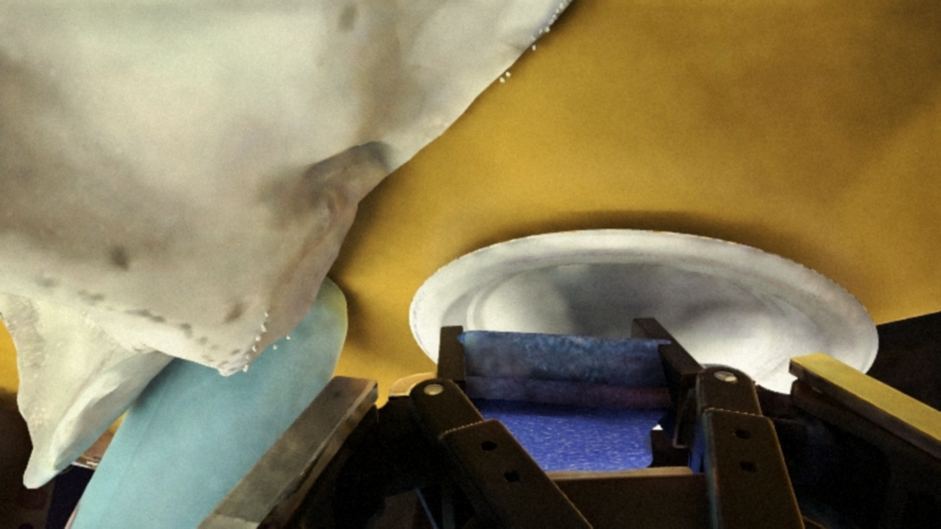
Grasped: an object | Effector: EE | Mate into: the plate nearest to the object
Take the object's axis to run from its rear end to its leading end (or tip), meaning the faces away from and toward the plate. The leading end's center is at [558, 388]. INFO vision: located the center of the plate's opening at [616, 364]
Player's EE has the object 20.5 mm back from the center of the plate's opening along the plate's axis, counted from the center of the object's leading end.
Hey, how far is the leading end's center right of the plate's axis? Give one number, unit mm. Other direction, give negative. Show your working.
Leading end at [558, 388], plate at [616, 364]
Gap along the axis ≈ 20.5 mm
Pushed straight in, it lands at [563, 338]
Its miss has a component of 55.0 px left
Scale that way ≈ 2.57 px/mm
Offset = 55.0 / 2.57 = 21.4 mm
Answer: -21.4

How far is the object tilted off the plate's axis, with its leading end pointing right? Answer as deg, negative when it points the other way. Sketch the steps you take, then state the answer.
Leading end at [558, 388]
20 mm back along its center line: [559, 444]
If it were straight, that would be at [553, 443]
The difference has a component of 5.7 px right
At about 2.92 px/mm, that's 5.7 / 2.92 = 2.0 mm
Its rear end leans asin(2.0 / 20) = 6° that way, so its leading end points left
Answer: -6

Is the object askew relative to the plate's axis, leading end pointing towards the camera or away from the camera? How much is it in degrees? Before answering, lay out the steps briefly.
If it were straight, the object would be seen about 70° from end-on
It's seen about 73° from end-on
Its rear end leans 73 - 70 = 3° away from the camera, so its leading end points towards the camera
Answer: towards, 3 degrees

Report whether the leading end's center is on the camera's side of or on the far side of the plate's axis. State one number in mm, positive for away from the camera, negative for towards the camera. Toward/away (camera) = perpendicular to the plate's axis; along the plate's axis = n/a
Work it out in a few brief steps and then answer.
Leading end at [558, 388], plate at [616, 364]
Gap along the axis ≈ 20.5 mm
Pushed straight in, it lands at [563, 338]
Its miss has a component of 21.0 px towards the camera
Scale that way ≈ 1.05 px/mm
Offset = 21.0 / 1.05 = 20.0 mm
Answer: -20.0
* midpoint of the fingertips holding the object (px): [546, 345]
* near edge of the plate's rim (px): [633, 265]
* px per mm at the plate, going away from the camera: 1.0
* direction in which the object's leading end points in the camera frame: [0.07, -0.86, 0.50]
